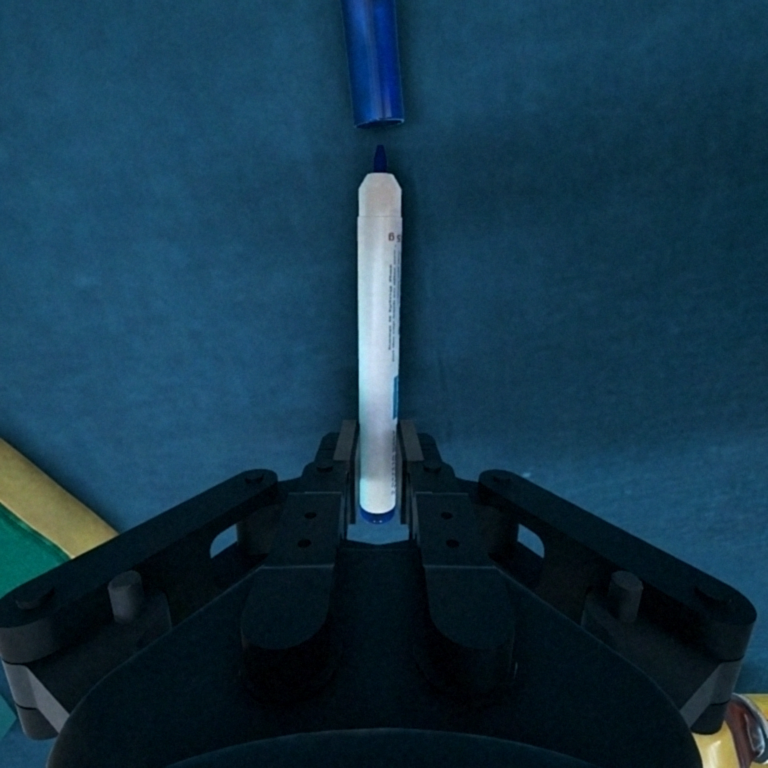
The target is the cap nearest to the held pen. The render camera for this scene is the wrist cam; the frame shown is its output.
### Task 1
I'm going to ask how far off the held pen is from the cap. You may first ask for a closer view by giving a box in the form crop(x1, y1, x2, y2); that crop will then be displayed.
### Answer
crop(300, 90, 450, 240)
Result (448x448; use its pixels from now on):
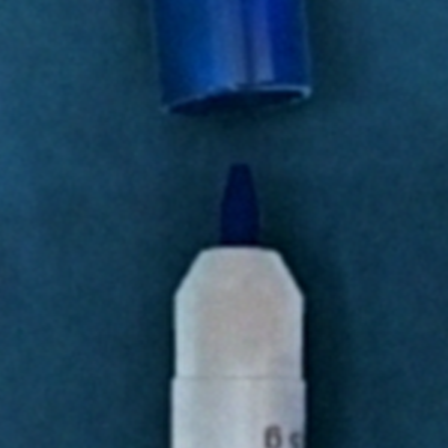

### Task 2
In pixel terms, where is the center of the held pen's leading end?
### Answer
x=239, y=166

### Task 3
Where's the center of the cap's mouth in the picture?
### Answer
x=236, y=102

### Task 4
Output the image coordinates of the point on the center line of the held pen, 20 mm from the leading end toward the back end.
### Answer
x=238, y=379

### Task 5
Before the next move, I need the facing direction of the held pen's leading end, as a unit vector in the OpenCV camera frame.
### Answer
[0.01, -0.95, -0.32]

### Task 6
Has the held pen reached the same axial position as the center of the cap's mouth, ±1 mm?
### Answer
no

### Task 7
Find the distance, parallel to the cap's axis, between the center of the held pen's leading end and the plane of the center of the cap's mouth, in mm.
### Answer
5.5 mm

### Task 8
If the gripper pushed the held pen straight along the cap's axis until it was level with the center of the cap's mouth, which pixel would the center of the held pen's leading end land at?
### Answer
x=233, y=102

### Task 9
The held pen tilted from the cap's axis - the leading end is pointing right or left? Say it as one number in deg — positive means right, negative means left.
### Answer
7

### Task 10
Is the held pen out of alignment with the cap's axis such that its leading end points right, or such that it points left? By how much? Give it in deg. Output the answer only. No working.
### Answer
right, 7 degrees

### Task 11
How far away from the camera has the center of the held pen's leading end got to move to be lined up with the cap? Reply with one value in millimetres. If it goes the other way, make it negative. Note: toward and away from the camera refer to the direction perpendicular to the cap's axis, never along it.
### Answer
0.1

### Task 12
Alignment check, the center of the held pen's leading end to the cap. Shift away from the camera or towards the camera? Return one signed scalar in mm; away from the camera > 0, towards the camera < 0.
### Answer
0.1

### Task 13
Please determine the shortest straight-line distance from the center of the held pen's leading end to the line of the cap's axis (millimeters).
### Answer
0.3 mm
